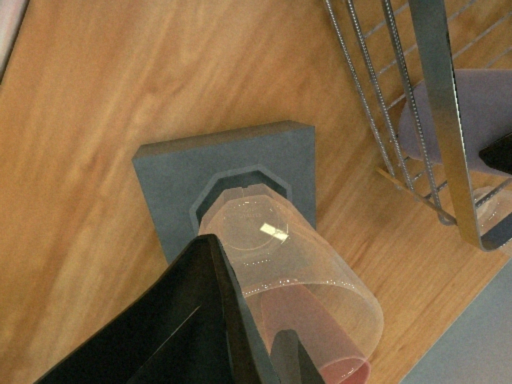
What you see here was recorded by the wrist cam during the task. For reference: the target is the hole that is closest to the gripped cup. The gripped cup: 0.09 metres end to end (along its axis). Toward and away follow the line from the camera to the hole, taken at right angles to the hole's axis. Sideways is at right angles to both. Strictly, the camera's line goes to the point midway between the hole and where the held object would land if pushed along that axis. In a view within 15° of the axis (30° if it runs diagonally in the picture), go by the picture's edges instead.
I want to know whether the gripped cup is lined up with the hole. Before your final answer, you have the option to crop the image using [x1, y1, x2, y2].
[130, 60, 440, 370]
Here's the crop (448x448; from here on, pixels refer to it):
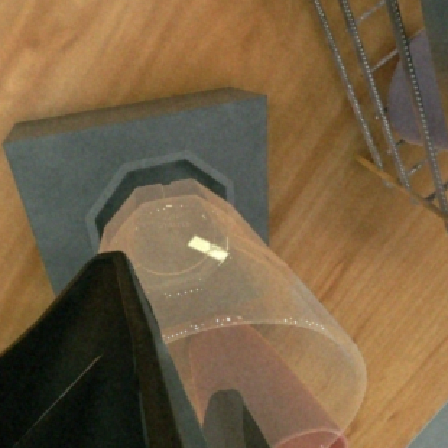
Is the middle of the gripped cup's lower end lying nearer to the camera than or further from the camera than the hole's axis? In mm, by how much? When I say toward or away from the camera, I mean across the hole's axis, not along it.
0 mm
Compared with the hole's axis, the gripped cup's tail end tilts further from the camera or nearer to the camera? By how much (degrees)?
further, 1°
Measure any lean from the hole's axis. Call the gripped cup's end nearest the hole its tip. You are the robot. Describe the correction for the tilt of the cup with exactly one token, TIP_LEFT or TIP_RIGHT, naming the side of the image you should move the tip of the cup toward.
TIP_LEFT
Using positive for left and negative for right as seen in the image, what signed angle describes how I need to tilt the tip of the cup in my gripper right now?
8°
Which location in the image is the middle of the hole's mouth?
x=167, y=226
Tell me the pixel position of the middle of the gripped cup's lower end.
x=172, y=237
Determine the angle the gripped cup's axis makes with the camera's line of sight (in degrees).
36°
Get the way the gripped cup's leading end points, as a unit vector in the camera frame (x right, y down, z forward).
[-0.17, -0.45, 0.88]
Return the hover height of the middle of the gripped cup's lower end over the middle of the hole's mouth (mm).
11 mm
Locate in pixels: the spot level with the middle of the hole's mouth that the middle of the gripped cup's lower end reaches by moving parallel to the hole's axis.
x=166, y=227
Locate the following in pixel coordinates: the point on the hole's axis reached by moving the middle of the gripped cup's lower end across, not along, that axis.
x=172, y=236
